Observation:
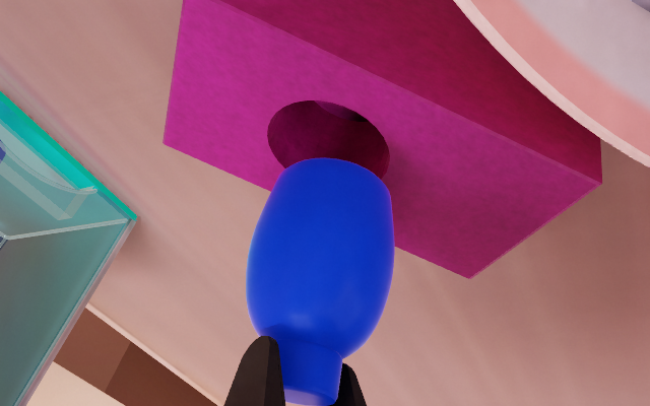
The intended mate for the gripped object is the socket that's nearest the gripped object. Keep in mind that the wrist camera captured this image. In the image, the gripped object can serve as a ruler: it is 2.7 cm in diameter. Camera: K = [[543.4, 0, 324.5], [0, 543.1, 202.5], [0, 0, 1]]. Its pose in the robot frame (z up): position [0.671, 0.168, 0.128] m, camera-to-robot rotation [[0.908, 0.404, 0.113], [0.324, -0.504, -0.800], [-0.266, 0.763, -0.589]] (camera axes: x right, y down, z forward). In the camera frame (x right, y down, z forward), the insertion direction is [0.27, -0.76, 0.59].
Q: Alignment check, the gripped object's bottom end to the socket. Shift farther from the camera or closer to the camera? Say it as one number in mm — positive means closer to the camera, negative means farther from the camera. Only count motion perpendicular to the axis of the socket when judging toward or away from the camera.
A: -2.9

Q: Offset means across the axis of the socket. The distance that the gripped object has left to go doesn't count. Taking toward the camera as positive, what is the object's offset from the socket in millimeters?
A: 2.9 mm

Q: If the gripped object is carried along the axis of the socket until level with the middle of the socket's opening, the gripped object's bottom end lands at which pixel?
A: (348, 147)

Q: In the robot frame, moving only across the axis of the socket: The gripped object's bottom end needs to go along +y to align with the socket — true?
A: No

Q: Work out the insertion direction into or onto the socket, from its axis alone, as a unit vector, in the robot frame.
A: [0.00, 0.00, -1.00]

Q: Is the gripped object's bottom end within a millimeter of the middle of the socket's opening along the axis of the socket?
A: No

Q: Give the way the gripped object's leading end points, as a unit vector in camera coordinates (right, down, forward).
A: [0.16, -0.84, 0.52]

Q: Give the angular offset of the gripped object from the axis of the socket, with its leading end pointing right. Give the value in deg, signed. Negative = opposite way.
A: -7

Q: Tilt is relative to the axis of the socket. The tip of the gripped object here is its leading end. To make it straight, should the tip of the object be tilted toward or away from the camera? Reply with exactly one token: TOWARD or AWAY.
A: AWAY

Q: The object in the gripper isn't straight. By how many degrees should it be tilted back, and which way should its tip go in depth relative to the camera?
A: 4°, tip away from the camera

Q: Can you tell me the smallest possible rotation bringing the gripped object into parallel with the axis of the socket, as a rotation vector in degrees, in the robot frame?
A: [-3, -8, 0]

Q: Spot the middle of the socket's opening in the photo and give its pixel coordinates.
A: (327, 149)

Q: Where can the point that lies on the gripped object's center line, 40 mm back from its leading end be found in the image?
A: (297, 391)

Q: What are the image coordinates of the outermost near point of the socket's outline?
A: (342, 105)

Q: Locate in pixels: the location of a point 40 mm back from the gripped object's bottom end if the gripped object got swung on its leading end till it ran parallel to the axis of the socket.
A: (269, 377)

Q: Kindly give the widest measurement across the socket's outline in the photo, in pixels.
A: 127 px

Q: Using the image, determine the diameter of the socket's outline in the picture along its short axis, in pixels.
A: 85 px

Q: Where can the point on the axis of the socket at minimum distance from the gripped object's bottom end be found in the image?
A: (312, 190)

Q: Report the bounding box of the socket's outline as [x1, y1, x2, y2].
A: [267, 100, 389, 191]

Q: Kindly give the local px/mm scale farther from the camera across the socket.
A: 3.0

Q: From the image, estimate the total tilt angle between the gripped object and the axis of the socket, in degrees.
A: 9°
